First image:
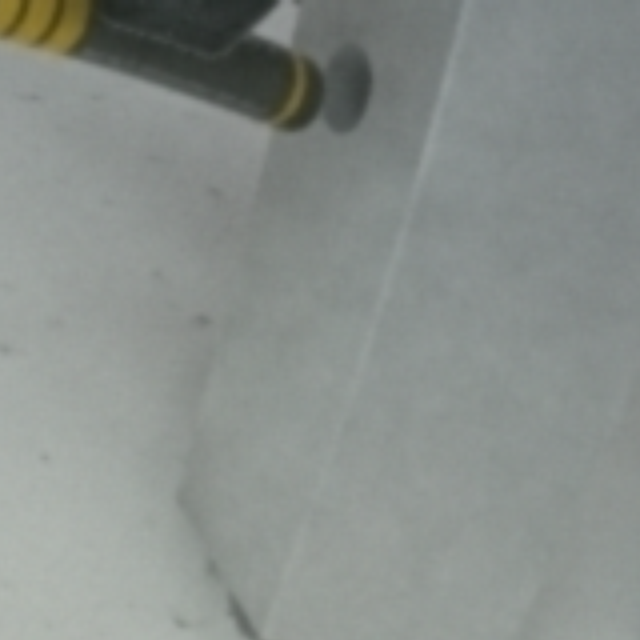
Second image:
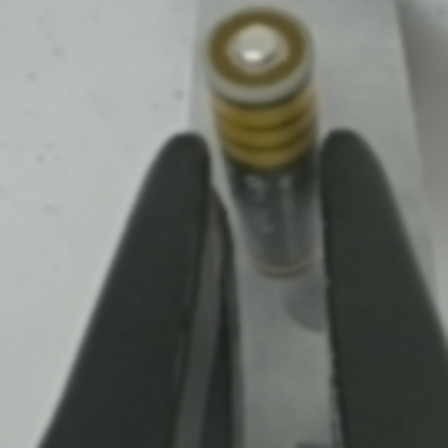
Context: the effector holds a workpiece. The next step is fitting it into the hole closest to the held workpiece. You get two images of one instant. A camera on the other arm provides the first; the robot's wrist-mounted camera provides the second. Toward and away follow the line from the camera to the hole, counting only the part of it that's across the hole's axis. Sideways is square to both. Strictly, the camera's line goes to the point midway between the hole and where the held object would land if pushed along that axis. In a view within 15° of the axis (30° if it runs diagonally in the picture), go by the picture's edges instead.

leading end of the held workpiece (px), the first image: (301, 96)
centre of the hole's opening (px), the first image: (345, 88)
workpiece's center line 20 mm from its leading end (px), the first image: (152, 39)
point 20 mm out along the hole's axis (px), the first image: (184, 44)
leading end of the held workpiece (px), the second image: (283, 247)
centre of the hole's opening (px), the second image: (323, 295)
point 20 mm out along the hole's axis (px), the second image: (359, 216)
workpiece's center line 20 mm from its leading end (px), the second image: (273, 174)
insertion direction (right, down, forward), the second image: [-0.14, 0.63, 0.76]
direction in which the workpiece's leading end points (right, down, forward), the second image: [0.09, 0.53, 0.84]
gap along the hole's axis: 8.6 mm
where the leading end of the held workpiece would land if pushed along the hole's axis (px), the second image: (272, 279)
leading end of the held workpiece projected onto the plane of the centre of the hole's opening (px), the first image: (369, 117)
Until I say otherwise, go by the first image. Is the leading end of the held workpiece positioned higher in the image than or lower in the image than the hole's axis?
lower
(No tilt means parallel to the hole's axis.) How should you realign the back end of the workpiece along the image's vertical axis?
Tilt it down
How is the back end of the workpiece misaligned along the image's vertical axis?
Tilted up
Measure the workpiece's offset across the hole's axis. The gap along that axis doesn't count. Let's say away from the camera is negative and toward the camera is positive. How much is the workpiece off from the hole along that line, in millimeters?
+6.9 mm
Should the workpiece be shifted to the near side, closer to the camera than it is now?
No
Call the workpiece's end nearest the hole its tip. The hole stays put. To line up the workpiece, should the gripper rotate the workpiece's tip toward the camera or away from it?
Rotate the tip 14° toward the camera.
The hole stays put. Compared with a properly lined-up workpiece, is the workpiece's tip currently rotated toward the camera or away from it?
The tip is rotated 14° away from the camera.
